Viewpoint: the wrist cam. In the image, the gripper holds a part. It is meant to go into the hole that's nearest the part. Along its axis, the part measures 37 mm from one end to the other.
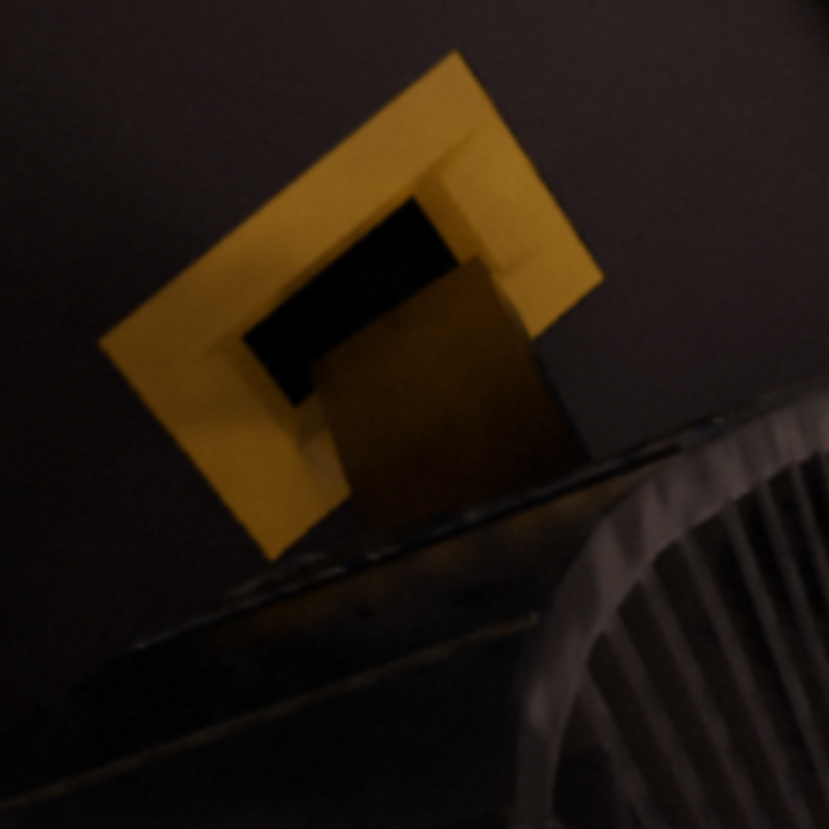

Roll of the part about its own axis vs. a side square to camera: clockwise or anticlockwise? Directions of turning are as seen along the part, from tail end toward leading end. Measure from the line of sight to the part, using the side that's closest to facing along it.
anticlockwise
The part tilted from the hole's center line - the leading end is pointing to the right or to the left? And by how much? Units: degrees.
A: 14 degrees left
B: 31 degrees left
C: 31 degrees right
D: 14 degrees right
D
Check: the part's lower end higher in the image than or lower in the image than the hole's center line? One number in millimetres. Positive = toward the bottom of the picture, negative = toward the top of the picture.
+0.8
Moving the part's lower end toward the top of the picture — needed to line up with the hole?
yes
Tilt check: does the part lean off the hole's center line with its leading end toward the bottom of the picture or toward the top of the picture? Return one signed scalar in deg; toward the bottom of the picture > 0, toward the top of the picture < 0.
-7
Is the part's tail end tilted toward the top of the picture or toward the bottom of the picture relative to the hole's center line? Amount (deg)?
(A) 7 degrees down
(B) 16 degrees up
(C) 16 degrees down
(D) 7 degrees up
A
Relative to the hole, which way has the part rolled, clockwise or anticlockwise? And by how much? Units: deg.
anticlockwise, 1 degree
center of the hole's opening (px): (364, 309)
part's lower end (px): (412, 337)
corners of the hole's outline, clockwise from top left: (227, 342), (428, 178), (494, 277), (300, 439)
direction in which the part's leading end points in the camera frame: [-0.21, -0.42, 0.88]
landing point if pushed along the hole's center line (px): (388, 319)
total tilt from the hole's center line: 16 degrees
